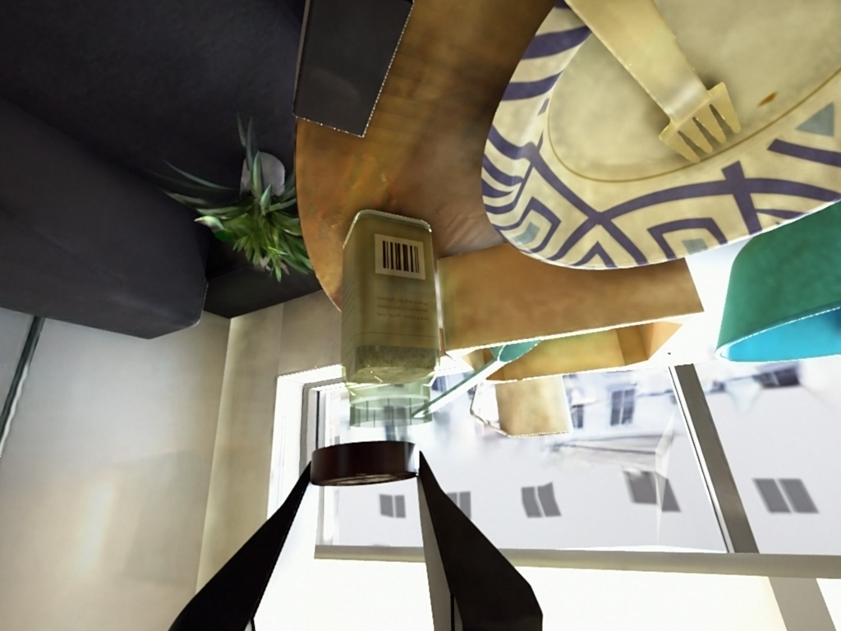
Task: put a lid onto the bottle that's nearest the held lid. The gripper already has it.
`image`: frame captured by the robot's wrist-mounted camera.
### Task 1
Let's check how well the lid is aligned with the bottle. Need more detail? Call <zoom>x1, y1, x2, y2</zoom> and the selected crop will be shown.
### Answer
<zoom>230, 340, 480, 590</zoom>
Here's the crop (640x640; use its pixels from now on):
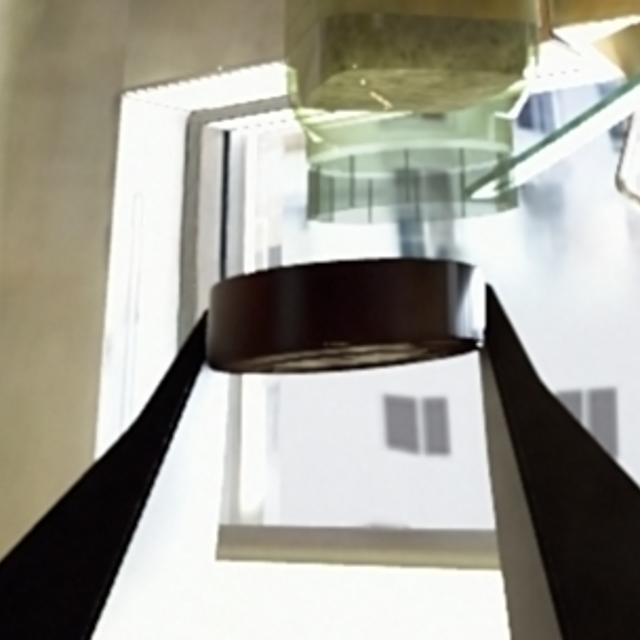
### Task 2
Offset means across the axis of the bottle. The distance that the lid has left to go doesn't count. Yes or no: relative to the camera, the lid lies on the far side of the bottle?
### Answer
No
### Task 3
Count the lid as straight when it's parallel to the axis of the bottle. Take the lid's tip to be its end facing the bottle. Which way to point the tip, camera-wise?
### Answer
Toward the camera.
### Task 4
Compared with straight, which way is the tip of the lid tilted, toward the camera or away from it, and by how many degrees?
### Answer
Away from the camera, 7°
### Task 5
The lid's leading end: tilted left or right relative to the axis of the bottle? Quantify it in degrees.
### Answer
left, 1°
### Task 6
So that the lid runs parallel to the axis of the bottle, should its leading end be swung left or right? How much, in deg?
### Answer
right, 1°
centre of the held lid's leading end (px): [348, 282]
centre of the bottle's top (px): [413, 213]
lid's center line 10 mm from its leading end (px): [349, 346]
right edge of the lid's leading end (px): [482, 272]
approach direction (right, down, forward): [-0.06, -0.93, 0.36]
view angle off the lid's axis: 81°
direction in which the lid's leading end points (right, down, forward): [-0.08, -0.88, 0.47]
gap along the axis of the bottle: 12 mm
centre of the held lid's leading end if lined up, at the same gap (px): [415, 280]
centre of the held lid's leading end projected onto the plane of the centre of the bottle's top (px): [348, 210]
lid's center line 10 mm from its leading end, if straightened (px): [349, 347]
